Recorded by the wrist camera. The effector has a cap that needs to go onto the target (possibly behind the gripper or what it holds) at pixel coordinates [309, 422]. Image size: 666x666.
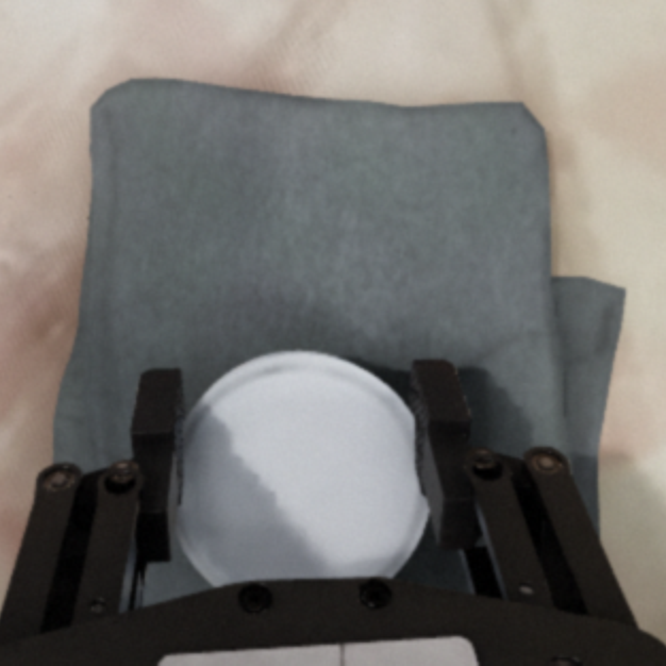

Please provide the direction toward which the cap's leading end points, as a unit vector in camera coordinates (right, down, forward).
[-0.03, -0.05, 1.00]

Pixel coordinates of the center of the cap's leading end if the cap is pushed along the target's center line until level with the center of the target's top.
[312, 446]

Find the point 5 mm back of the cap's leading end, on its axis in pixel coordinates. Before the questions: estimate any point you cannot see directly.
[298, 478]

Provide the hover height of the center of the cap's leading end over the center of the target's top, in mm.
15.5

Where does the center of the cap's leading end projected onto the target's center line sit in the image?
[293, 444]

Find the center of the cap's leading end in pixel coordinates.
[297, 470]

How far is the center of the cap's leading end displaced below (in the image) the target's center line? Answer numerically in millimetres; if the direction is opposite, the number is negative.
5.4

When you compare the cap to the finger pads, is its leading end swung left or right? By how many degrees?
0.6° left

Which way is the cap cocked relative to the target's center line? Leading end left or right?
Left

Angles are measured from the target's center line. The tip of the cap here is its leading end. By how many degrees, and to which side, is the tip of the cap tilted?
15.4° to the left

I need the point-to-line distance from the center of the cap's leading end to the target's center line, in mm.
5.5
